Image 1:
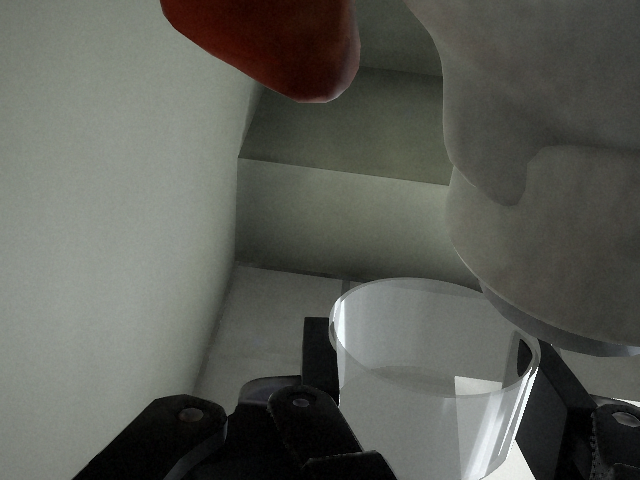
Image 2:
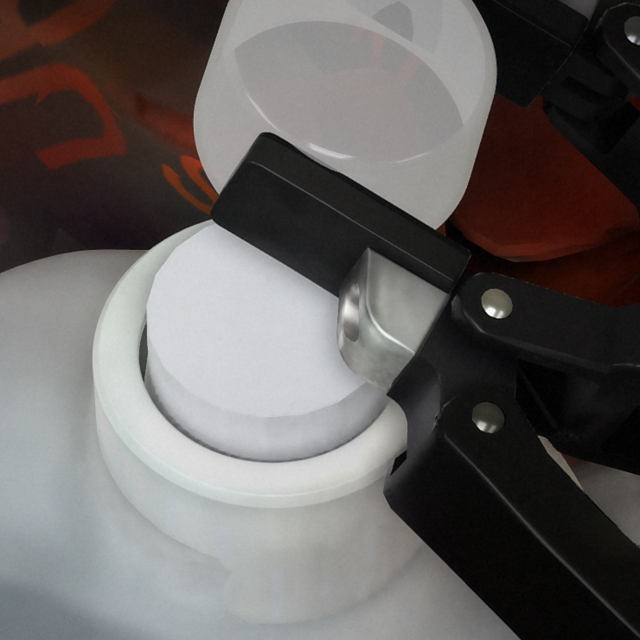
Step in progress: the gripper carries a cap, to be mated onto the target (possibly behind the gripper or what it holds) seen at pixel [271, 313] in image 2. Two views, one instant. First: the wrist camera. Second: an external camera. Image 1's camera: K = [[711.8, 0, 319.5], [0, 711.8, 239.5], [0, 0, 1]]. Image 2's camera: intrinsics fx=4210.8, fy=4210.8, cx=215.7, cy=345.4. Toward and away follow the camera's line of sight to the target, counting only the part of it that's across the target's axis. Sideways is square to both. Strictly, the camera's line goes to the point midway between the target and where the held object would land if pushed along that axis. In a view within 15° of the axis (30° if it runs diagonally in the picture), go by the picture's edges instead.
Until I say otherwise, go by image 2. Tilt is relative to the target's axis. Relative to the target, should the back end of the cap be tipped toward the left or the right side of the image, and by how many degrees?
Toward the left side, 8.8 degrees
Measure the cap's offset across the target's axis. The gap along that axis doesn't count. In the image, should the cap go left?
Yes
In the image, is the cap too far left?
No
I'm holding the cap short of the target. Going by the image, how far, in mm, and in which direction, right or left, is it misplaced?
9 mm, right
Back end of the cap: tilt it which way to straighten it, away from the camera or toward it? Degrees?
Away from the camera, 4.9°
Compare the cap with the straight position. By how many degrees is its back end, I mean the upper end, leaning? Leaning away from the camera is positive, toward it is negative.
-4.9°
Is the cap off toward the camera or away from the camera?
away from the camera
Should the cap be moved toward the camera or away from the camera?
toward the camera
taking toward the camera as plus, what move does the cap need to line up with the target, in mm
+24 mm
